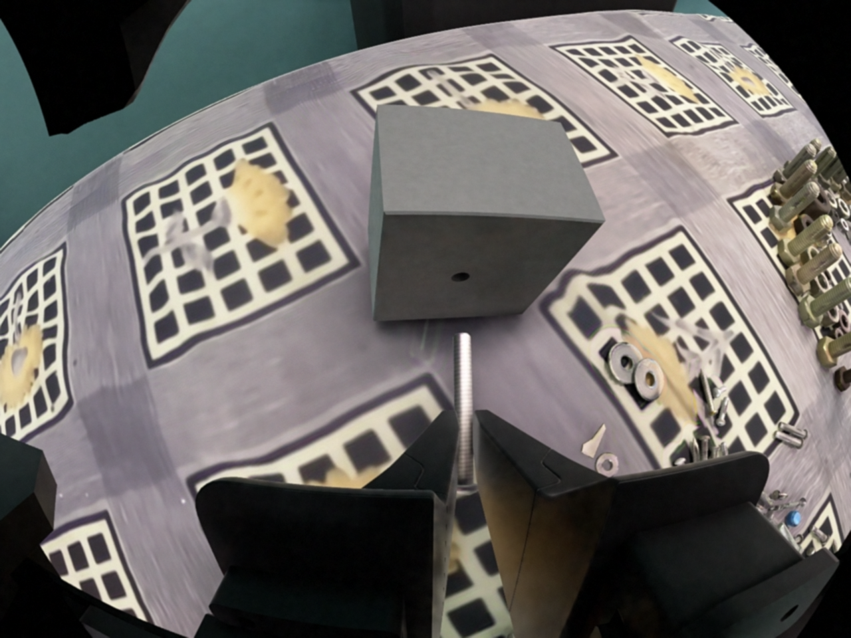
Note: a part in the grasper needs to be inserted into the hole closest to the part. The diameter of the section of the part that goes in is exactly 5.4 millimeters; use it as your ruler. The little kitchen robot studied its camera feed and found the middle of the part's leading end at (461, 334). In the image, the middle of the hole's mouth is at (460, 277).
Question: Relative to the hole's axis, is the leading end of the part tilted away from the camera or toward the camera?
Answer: Toward
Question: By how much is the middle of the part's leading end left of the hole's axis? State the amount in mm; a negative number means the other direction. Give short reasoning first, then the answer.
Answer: Leading end at (461, 334), hole at (460, 277)
Gap along the axis ≈ 18.5 mm
Pushed straight in, it lands at (453, 282)
Its miss has a component of 7.9 px left
Scale that way ≈ 3.06 px/mm
Offset = 7.9 / 3.06 = 2.6 mm
=> 2.6
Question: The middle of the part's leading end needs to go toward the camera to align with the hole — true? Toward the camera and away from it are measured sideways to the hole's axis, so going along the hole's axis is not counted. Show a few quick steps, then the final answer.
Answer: Leading end at (461, 334), hole at (460, 277)
Gap along the axis ≈ 18.5 mm
Pushed straight in, it lands at (453, 282)
Its miss has a component of 3.5 px away from the camera
Scale that way ≈ 1.4 px/mm
Offset = 3.5 / 1.4 = 2.5 mm
=> Yes
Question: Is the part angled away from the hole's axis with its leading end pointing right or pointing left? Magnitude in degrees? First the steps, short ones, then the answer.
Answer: Leading end at (461, 334)
30 mm back along its center line: (463, 432)
If it were straight, that would be at (475, 430)
The difference has a component of 12.5 px left
At about 3.41 px/mm, that's 12.5 / 3.41 = 3.7 mm
Its rear end leans asin(3.7 / 30) = 7° that way, so its leading end points right
=> Right, 7°
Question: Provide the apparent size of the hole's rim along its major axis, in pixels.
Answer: 19 px
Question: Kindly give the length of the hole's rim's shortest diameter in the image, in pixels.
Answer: 9 px
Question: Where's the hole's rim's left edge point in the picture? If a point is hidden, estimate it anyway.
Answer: (451, 278)
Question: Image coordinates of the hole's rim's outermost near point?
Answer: (459, 272)
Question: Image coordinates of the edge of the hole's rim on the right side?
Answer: (469, 275)
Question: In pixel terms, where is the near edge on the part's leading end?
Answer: (461, 332)
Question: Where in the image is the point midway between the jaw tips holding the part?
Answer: (461, 427)
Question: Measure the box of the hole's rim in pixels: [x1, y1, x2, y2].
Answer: [451, 272, 469, 281]
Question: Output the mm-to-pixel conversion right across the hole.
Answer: 3.1
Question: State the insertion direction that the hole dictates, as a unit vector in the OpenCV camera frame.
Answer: [-0.11, -0.92, 0.38]
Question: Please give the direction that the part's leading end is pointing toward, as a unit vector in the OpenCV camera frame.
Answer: [0.00, -0.95, 0.30]
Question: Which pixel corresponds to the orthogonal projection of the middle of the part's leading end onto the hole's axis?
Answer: (469, 330)
